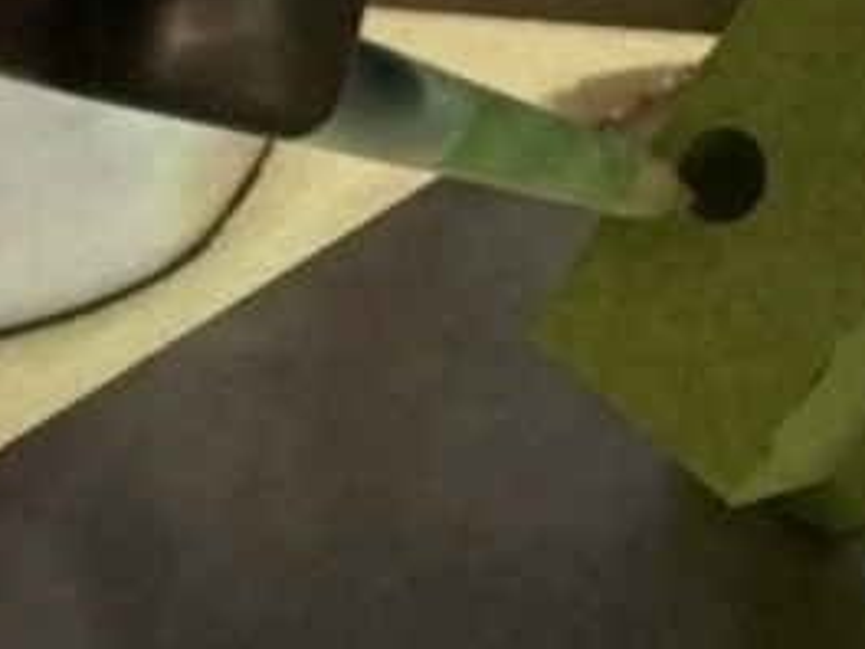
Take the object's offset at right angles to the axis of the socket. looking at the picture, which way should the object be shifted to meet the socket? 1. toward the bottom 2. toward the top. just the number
2
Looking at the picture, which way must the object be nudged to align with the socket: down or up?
Up
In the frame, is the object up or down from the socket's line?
It's down from the line in the frame.
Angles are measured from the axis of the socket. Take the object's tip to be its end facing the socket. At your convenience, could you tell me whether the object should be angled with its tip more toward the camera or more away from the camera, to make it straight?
Toward
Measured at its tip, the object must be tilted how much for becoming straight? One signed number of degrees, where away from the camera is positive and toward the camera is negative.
-7°
